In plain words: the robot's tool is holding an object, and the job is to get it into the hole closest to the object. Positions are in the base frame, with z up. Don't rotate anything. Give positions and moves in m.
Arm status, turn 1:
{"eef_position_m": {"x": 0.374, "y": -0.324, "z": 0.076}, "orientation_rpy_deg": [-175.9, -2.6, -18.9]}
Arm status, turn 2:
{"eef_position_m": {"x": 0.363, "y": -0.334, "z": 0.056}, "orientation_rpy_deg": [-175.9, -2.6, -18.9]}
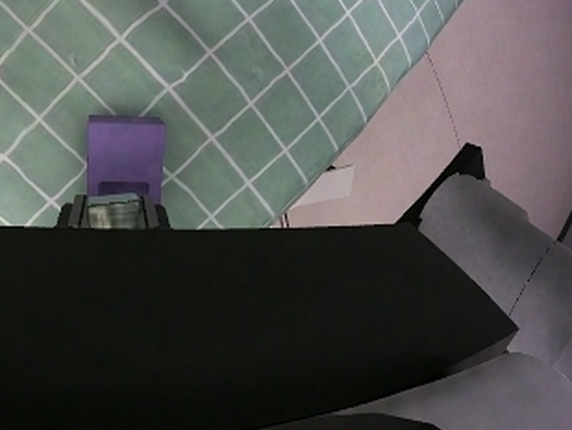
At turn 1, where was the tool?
{"x": 0.374, "y": -0.324, "z": 0.076}
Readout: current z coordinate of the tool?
0.056
